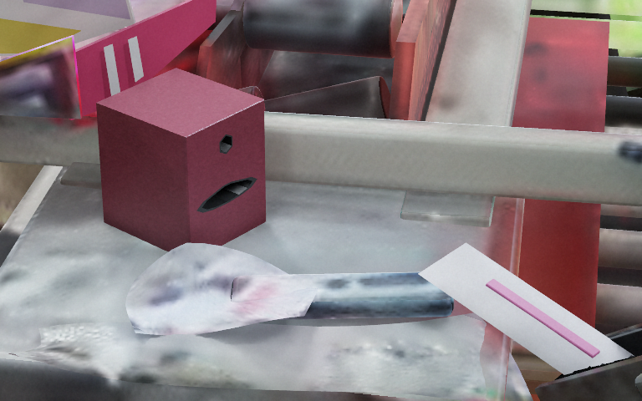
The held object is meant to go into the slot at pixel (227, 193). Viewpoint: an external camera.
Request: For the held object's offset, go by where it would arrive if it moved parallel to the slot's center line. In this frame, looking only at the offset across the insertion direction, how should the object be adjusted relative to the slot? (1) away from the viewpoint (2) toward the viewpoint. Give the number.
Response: 1

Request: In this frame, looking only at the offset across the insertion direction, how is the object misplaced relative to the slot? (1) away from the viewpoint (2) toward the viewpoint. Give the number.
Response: 2

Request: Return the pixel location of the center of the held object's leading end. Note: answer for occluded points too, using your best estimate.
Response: [442, 258]

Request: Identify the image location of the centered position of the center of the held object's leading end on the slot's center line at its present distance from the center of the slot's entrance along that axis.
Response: [450, 283]

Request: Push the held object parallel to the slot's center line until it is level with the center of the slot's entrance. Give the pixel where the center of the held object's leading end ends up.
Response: [217, 169]

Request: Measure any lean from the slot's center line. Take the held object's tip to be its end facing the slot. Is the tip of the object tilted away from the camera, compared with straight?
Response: No

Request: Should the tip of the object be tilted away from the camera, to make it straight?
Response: Yes

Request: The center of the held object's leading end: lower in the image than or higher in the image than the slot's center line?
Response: Higher

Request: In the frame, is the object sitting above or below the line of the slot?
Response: Above

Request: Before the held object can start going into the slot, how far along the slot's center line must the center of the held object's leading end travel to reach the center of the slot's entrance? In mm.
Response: 113 mm

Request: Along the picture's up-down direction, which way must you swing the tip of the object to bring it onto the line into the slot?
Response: Downward
